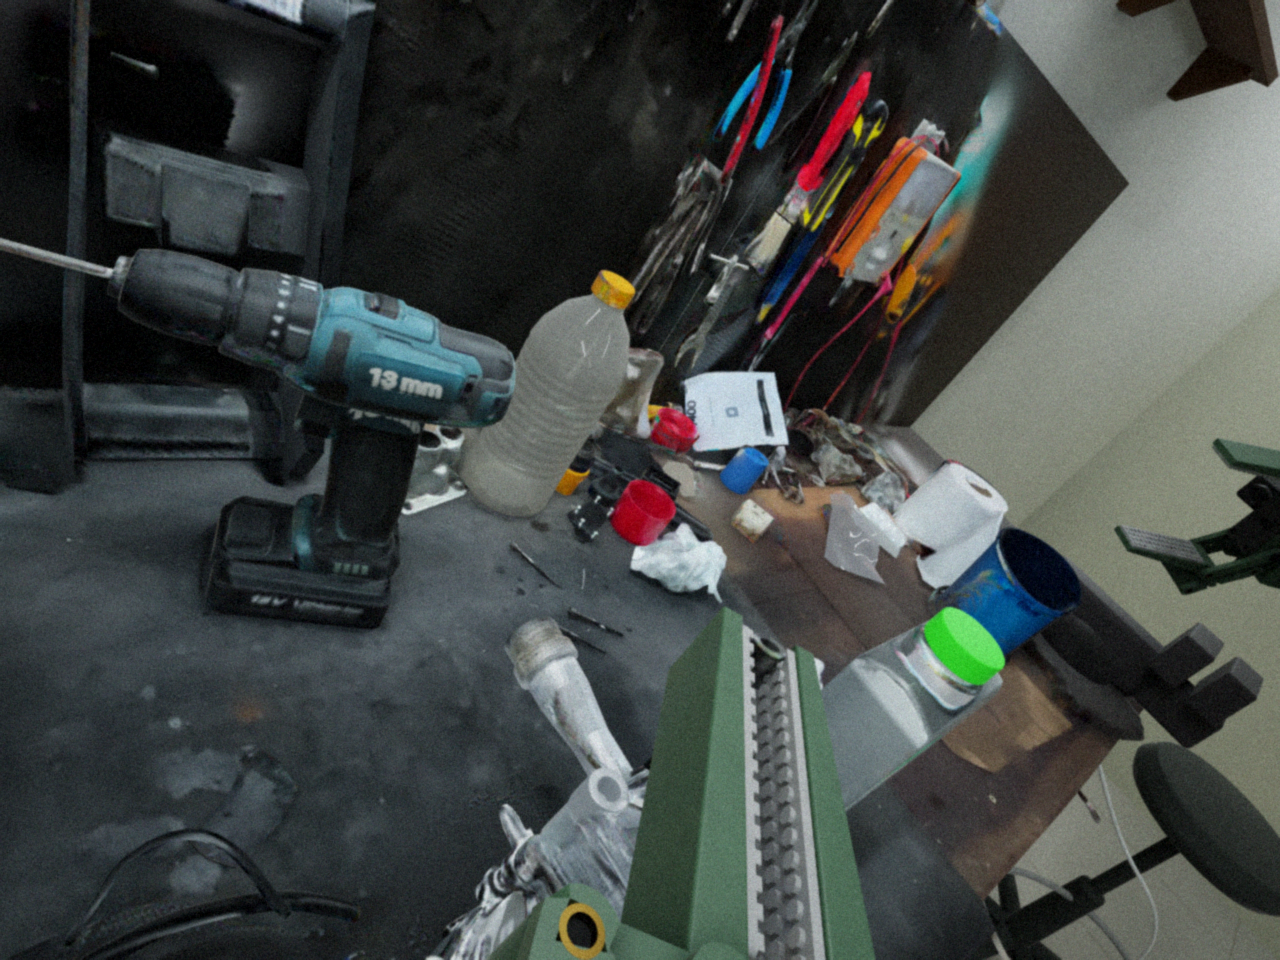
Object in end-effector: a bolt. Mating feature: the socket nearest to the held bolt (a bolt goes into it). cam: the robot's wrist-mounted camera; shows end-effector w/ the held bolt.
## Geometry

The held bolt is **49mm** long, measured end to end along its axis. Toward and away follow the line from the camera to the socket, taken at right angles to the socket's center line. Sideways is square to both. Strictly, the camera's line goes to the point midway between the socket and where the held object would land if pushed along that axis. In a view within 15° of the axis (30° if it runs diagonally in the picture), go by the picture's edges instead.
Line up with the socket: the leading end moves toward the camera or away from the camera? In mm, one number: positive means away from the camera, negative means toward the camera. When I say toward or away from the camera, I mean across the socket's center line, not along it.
-3.2
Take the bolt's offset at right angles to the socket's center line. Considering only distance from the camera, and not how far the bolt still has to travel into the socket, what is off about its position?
It is too far from the camera
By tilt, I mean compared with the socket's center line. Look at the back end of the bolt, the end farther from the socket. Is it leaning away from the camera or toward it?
Away
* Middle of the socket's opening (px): (609, 788)
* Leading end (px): (652, 769)
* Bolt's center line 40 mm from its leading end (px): (746, 671)
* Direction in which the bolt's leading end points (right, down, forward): [-0.50, 0.72, 0.47]
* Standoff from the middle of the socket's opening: 12.3 mm
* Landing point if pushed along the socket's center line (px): (628, 794)
